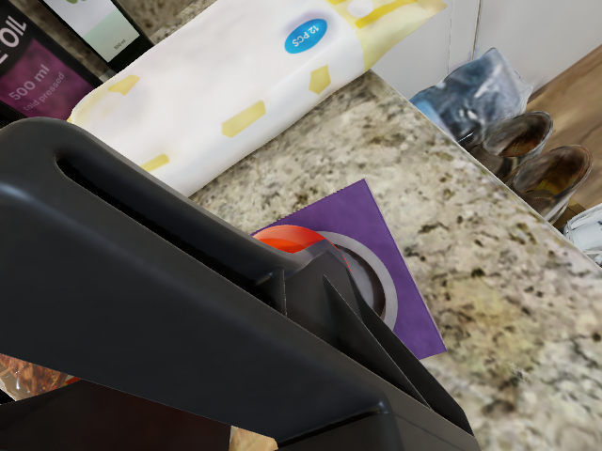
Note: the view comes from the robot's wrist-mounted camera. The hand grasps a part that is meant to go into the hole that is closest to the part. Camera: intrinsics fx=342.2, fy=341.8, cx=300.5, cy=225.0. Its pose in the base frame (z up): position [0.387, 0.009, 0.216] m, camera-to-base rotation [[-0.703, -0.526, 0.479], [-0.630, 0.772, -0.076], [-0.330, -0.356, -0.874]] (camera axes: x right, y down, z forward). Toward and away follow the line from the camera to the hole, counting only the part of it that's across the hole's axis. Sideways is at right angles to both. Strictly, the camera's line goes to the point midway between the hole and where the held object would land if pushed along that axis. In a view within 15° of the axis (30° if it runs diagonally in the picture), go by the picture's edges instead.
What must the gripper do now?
Swing the part's back end 4 degrees nearer to the camera, pivoting on its leading end. Shift the part 0.0160 m to the right and 0.0020 m further from the camera. Then slide it straight in.

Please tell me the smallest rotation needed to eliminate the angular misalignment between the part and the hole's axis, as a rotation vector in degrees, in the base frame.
[4, 0, 2]

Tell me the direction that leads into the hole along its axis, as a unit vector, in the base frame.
[0.40, -0.34, -0.85]

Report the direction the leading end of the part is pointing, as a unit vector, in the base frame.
[0.39, -0.41, -0.83]

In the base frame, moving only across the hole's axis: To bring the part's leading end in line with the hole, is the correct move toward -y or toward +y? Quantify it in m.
0.0008 m -y
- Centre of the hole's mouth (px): (322, 302)
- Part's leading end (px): (291, 285)
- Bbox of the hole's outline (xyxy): [263, 242, 385, 359]
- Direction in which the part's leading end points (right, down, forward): [0.26, -0.23, 0.94]
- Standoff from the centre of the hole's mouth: 0.0049 m
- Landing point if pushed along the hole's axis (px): (294, 282)
